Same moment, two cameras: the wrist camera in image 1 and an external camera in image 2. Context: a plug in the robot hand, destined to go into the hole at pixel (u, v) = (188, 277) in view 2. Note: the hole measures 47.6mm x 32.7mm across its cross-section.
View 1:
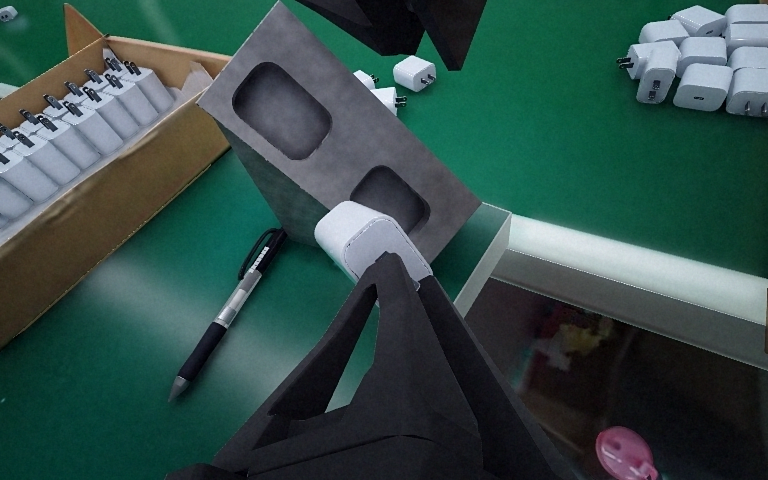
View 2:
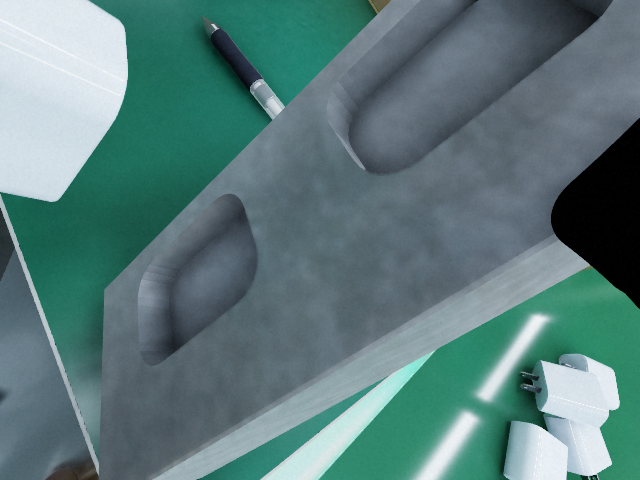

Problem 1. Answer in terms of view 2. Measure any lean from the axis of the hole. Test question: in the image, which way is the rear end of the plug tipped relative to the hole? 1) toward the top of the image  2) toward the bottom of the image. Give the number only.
2
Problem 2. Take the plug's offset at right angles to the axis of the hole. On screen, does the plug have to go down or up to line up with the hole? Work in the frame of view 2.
Down
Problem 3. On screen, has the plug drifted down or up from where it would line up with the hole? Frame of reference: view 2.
Up
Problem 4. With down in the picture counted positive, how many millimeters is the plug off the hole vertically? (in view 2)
-26.9 mm
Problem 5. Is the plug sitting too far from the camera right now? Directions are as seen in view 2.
Yes
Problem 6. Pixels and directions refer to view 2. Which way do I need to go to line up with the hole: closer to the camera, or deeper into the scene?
Closer to the camera.
